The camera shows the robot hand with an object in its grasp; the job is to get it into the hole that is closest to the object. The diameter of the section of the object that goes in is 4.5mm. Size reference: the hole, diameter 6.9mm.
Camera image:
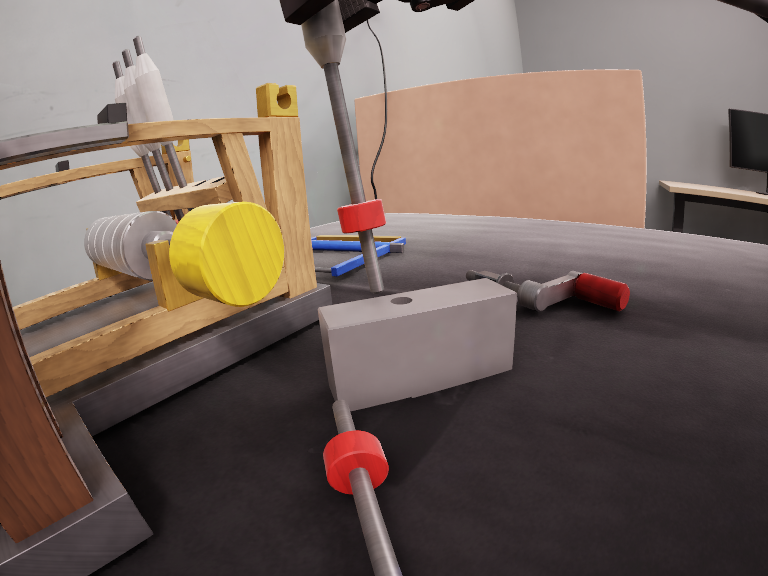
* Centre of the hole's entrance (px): (401, 300)
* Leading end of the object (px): (378, 292)
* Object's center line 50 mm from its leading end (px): (345, 137)
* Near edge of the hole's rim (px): (402, 304)
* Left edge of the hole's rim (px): (390, 301)
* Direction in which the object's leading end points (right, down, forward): [0.20, 0.95, 0.26]
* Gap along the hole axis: 2.0 mm
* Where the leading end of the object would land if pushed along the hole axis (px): (378, 298)

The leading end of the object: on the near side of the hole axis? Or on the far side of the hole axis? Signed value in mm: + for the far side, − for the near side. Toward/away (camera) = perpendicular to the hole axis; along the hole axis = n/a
3.6

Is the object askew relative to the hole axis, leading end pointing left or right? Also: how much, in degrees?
Right, 7°

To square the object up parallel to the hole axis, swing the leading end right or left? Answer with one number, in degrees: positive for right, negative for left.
-7

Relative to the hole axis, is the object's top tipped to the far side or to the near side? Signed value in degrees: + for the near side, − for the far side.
-3
